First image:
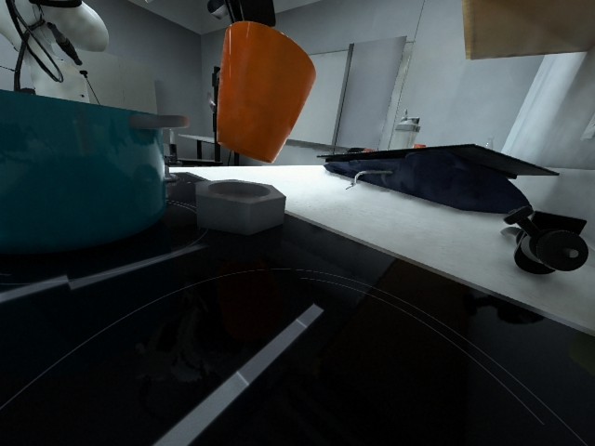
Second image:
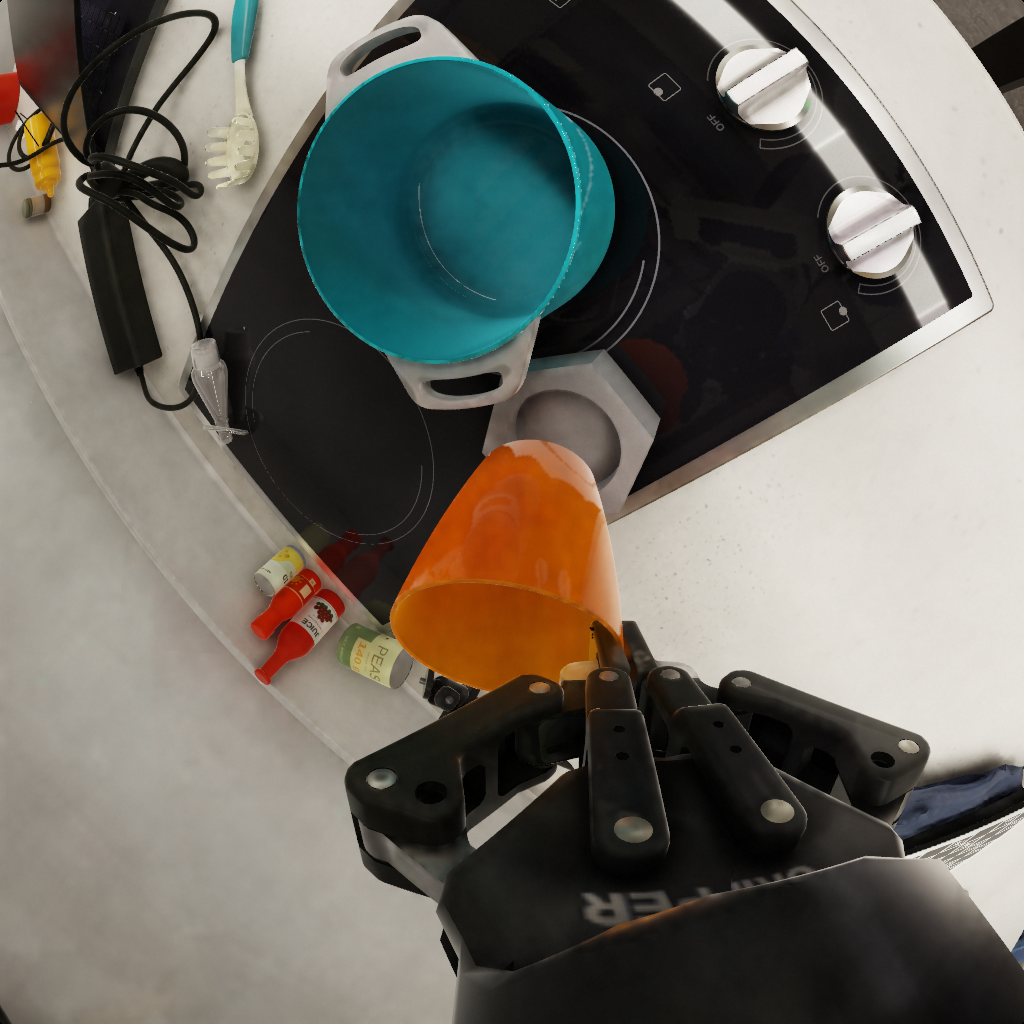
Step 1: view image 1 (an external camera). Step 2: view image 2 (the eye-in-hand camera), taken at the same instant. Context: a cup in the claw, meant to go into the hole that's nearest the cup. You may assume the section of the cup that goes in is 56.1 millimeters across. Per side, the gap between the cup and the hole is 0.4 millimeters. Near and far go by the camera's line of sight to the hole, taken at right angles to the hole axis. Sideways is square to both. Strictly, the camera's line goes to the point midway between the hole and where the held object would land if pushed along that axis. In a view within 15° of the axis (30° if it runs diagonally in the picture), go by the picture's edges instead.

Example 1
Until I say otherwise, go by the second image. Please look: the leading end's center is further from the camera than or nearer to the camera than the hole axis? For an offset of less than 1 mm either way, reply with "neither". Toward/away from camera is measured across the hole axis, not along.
further

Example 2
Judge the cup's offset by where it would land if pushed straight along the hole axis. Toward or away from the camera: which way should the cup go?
Toward the camera

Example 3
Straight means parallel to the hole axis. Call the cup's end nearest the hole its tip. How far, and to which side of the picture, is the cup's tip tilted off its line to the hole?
16° to the left

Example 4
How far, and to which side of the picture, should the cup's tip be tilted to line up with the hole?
16° to the right

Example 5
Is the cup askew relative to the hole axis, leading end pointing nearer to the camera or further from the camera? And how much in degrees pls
nearer, 6°

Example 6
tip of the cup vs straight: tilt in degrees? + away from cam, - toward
-6°

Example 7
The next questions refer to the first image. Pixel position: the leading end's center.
(245, 153)

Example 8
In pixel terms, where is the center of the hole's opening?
(240, 188)

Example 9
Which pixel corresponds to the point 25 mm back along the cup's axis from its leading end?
(254, 125)

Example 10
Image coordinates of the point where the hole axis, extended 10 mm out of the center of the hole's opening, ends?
(240, 178)

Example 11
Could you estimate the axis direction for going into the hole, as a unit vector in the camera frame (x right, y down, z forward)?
[-0.13, 0.92, 0.36]

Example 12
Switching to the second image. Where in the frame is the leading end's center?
(536, 485)

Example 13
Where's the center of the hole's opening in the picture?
(562, 446)

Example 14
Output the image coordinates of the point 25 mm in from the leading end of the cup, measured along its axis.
(528, 528)

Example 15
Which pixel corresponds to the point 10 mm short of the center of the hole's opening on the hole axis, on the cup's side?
(555, 455)

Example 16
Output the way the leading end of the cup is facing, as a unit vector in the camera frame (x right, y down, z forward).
[0.17, -0.72, 0.67]

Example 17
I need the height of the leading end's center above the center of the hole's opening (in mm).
32.6 mm

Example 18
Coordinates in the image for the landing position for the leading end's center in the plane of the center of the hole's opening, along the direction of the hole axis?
(559, 452)

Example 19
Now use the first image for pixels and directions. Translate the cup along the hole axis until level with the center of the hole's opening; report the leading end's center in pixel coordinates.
(244, 189)
